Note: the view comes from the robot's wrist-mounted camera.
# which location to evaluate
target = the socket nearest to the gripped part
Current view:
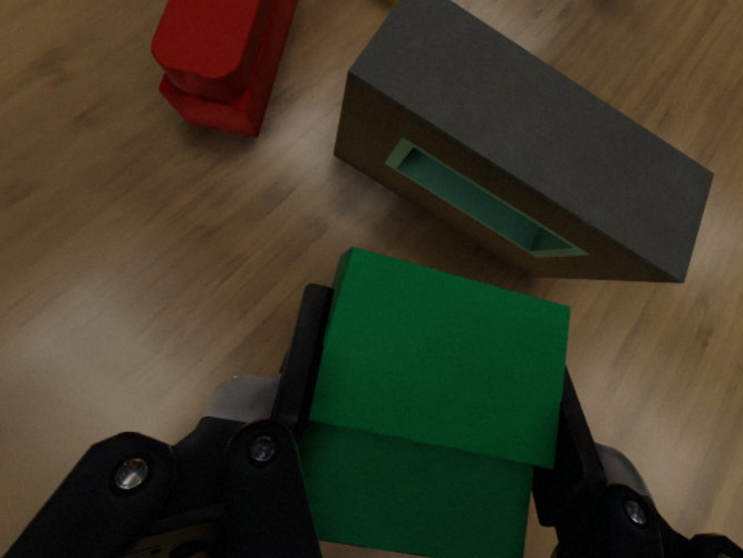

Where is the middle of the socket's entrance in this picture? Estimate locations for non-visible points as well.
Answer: [477, 204]
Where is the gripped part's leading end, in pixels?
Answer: [448, 279]
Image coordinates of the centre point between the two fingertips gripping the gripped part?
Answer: [428, 327]
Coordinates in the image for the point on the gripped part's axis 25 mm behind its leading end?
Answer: [429, 372]
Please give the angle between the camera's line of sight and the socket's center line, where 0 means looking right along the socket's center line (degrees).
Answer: 73
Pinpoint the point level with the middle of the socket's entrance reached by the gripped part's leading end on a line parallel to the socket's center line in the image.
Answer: [492, 191]
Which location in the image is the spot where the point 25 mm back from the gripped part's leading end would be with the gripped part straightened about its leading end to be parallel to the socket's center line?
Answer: [407, 362]
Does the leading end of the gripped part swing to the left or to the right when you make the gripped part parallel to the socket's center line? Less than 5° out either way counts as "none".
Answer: Right
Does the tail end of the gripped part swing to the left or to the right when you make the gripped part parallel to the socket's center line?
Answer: Left
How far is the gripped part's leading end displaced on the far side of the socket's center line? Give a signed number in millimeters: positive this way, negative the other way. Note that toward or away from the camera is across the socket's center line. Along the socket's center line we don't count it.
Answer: -20.5
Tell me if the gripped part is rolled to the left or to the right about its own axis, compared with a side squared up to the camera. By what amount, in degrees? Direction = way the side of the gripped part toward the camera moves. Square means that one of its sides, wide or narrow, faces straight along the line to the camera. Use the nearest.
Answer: 18° right
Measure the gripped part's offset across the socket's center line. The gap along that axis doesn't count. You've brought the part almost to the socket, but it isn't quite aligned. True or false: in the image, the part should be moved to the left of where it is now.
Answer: True
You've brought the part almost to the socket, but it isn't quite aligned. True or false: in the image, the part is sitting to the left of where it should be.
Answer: False
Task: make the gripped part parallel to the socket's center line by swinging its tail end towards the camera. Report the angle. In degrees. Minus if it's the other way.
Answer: 1
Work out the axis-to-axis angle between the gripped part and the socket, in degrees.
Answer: 15
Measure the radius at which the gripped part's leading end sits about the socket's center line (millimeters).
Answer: 20.6
